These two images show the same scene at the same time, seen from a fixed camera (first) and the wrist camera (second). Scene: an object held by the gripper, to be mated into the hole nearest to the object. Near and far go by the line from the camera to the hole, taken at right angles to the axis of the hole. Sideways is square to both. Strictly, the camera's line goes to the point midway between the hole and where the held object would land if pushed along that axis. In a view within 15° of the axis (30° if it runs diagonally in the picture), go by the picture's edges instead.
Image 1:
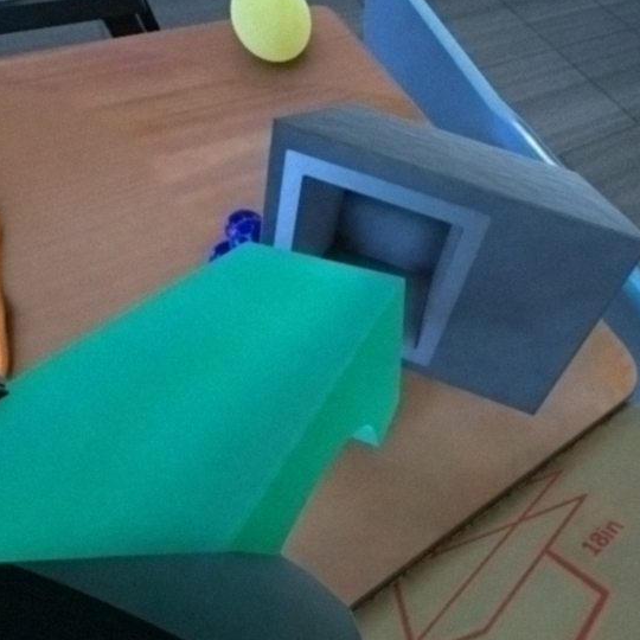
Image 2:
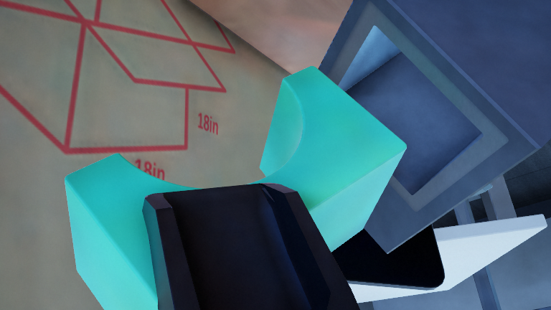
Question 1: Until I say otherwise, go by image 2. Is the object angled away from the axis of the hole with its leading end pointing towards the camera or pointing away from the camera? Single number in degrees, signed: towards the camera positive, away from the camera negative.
-8
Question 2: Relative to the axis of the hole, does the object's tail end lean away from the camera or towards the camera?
towards
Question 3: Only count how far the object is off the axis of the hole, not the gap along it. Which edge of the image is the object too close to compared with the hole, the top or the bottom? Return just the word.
top
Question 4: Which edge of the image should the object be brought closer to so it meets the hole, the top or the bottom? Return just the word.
bottom
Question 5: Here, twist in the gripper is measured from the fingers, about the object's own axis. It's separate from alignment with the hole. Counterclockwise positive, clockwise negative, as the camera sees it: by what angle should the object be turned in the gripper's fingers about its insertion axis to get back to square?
-8°
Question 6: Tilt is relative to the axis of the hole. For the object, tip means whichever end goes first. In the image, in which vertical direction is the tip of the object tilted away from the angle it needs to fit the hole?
Down
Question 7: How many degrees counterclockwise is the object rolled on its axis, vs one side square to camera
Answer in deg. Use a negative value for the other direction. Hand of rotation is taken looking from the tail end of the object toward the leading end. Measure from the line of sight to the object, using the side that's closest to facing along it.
26
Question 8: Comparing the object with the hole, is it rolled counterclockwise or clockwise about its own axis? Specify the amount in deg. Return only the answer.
13° counterclockwise
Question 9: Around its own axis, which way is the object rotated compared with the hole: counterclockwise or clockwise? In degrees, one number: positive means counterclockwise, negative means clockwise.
13
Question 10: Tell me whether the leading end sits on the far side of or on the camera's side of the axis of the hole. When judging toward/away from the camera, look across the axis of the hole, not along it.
camera's side
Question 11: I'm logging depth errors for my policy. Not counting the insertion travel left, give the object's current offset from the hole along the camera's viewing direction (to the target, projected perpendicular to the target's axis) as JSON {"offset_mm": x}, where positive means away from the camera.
{"offset_mm": -1}
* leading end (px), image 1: (326, 323)
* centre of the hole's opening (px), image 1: (363, 268)
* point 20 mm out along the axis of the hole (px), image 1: (333, 320)
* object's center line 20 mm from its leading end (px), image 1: (252, 410)
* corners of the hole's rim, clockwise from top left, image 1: (302, 173), (464, 227), (416, 349), (282, 301)
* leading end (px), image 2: (340, 149)
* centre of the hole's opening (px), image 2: (394, 117)
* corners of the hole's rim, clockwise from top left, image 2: (374, 24), (484, 135), (412, 196), (326, 104)
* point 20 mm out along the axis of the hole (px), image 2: (340, 160)
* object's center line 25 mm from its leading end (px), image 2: (259, 196)
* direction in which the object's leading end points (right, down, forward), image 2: [0.73, -0.40, 0.55]
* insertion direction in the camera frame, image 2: [0.73, -0.53, 0.44]
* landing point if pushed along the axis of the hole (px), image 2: (391, 109)
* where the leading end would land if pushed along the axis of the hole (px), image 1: (356, 273)
